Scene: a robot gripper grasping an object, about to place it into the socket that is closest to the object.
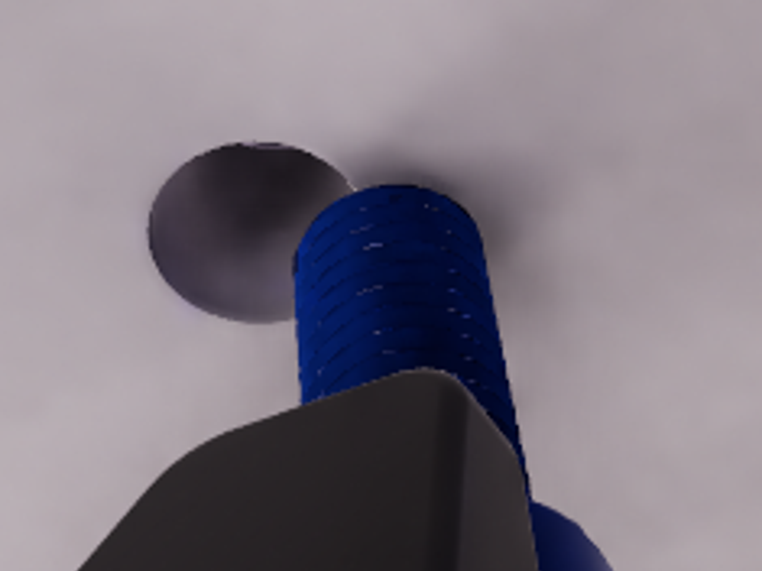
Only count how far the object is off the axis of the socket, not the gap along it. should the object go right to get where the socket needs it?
no

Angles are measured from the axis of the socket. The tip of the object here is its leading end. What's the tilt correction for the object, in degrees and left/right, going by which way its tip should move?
4° right
